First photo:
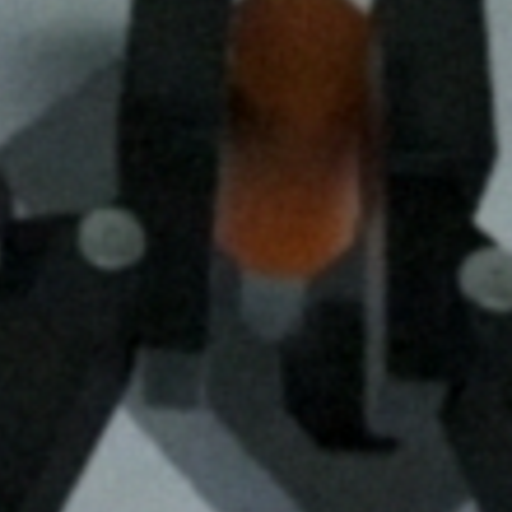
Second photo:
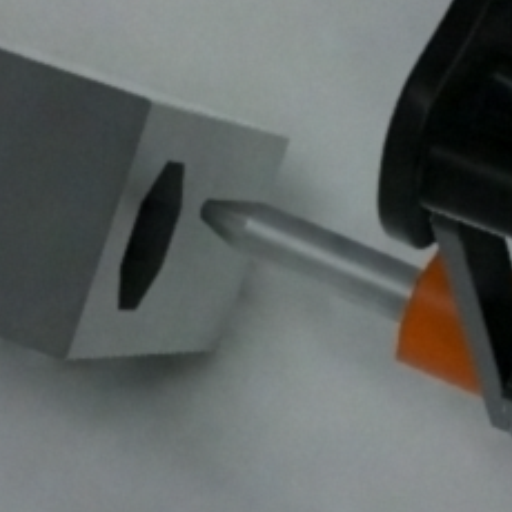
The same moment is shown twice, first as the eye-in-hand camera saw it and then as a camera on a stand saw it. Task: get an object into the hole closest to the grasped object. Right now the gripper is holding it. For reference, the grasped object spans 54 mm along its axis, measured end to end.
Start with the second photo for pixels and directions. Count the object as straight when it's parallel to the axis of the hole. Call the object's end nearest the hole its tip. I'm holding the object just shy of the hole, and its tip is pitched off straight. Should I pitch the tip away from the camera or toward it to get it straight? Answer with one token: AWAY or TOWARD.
TOWARD
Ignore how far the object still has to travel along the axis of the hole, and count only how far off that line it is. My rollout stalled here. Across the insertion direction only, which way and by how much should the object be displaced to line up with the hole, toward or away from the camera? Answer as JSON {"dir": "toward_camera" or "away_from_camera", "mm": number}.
{"dir": "toward_camera", "mm": 8.1}
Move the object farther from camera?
No
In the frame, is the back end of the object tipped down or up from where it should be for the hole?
down
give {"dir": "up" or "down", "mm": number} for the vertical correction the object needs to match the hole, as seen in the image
{"dir": "down", "mm": 4.6}
